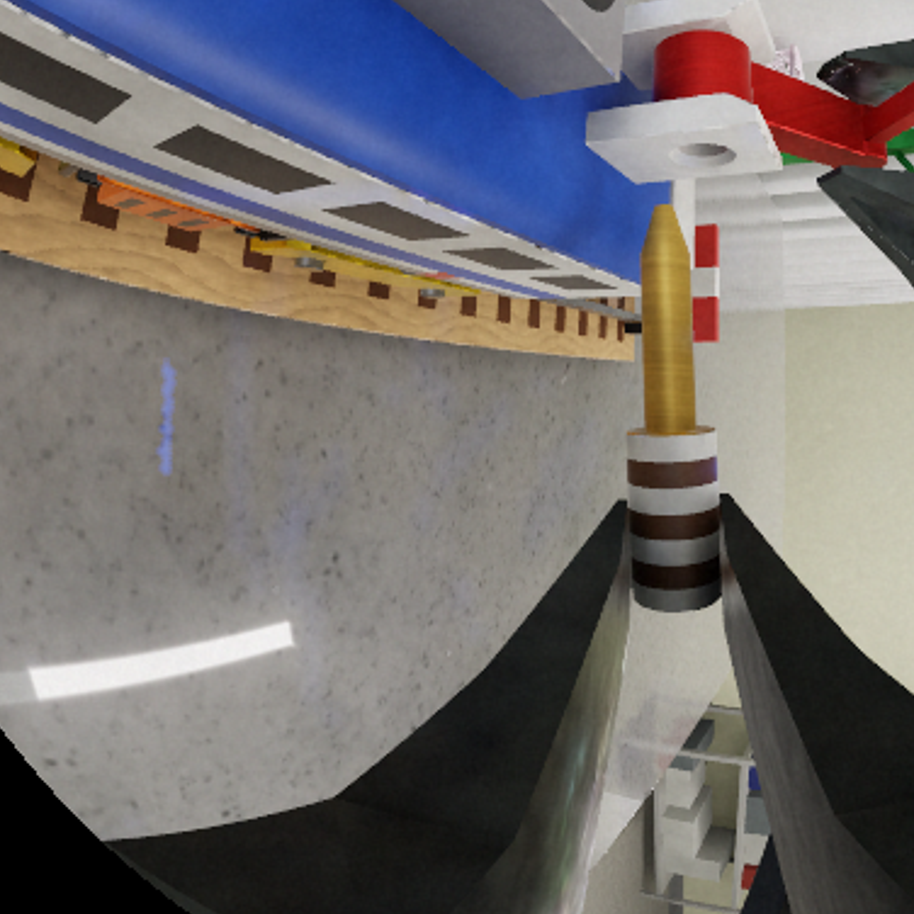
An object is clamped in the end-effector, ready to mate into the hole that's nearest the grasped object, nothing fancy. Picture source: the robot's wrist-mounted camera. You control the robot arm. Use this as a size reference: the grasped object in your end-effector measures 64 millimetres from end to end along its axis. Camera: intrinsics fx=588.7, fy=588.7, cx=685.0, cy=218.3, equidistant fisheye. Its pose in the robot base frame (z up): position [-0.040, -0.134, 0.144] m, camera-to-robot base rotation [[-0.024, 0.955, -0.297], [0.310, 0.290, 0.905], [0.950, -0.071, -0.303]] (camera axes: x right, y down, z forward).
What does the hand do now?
Swing the object's back end 4 degrees to the left, pivoting on its leading end. Move the object 6.3 mm to the right and 2.9 mm away from the viewer. Then push it straight in.
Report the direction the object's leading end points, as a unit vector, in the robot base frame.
[-1.00, -0.07, -0.04]
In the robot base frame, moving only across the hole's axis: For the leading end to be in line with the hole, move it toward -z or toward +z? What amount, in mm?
+z, 5.0 mm
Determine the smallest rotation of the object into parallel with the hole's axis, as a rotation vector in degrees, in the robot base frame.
[0, 4, -2]
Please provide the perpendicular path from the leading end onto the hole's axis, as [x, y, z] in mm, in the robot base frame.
[-0.1, 4.8, 5.0]
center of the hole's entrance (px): (703, 155)
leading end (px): (663, 207)
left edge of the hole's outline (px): (673, 154)
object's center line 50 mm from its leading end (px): (674, 519)
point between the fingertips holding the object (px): (671, 529)
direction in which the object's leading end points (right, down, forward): [-0.04, -0.97, 0.25]
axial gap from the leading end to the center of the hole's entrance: 10.3 mm
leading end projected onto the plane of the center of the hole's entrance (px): (666, 147)
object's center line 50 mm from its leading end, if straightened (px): (652, 519)
